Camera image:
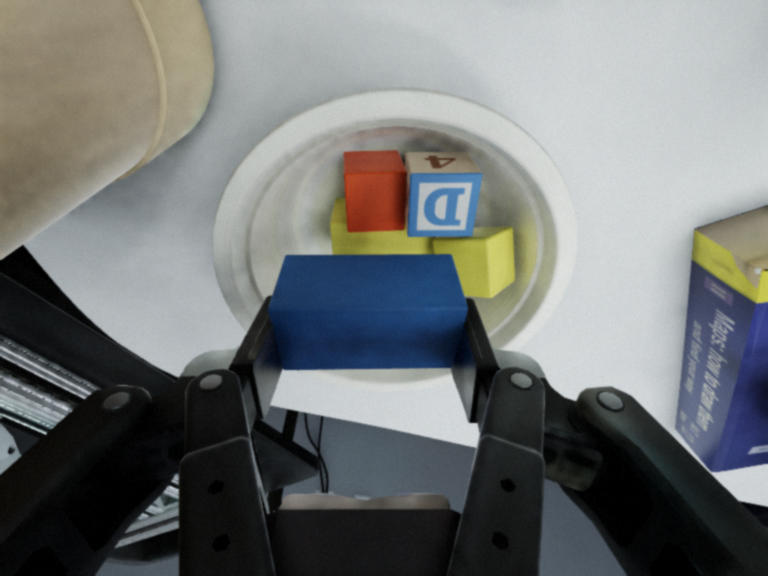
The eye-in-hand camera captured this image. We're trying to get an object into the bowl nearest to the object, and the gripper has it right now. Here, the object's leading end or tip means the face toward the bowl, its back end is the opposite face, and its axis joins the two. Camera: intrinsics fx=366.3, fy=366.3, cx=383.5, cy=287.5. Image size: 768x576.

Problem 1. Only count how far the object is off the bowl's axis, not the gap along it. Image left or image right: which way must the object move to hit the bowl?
Image right
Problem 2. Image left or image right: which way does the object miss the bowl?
Image left
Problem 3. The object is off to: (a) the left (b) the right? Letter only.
a
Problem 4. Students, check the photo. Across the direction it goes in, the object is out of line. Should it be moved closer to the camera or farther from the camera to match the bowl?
Farther
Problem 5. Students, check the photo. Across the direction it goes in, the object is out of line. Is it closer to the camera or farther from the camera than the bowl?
Closer
